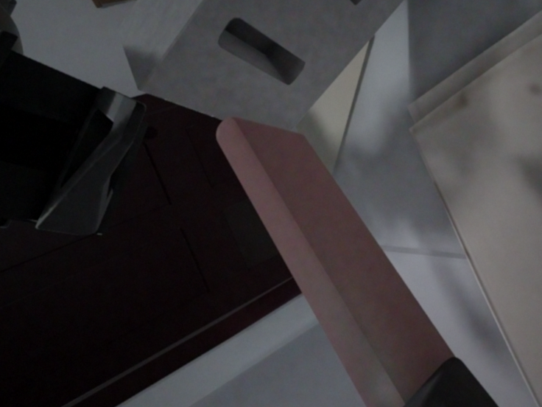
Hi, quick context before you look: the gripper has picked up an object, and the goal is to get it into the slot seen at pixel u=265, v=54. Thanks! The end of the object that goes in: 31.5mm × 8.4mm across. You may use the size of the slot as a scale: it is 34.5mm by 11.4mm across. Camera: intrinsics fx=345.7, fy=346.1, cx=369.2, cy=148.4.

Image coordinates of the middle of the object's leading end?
(259, 130)

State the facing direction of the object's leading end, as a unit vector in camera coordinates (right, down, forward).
[-0.58, -0.75, 0.33]

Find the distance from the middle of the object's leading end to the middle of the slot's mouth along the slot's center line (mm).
33.9 mm

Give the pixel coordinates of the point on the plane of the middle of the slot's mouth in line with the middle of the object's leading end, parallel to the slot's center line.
(219, 64)

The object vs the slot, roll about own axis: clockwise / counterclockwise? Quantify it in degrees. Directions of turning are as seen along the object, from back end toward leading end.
clockwise, 1°

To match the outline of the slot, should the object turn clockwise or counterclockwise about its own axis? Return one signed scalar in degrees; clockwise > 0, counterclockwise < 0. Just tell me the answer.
-1

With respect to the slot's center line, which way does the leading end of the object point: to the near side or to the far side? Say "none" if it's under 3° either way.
near side

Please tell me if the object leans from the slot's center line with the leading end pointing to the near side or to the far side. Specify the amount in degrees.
near side, 12°

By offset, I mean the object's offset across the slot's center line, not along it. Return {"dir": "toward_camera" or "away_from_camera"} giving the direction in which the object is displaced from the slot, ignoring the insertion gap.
{"dir": "toward_camera"}

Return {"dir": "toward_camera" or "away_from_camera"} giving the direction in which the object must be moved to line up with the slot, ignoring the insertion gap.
{"dir": "away_from_camera"}
